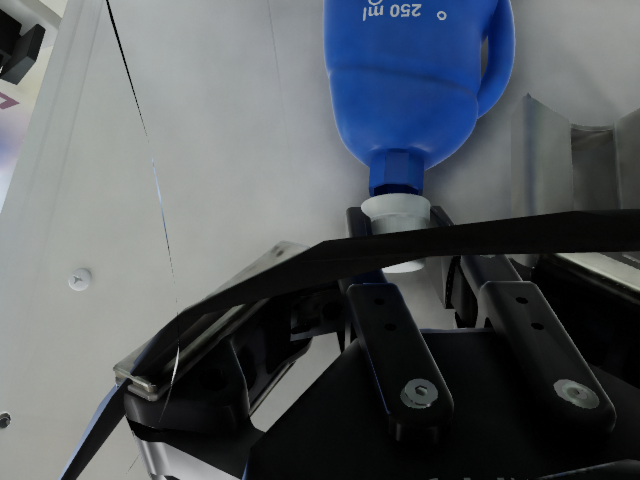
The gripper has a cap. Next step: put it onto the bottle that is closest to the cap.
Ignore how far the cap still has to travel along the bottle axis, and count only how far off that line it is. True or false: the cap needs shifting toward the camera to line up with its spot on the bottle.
True
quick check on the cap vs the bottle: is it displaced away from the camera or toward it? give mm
away from the camera, 6.5 mm
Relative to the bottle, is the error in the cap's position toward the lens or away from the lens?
Away from the lens
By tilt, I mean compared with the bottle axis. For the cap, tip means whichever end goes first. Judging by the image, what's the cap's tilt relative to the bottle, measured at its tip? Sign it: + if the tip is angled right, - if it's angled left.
-6°
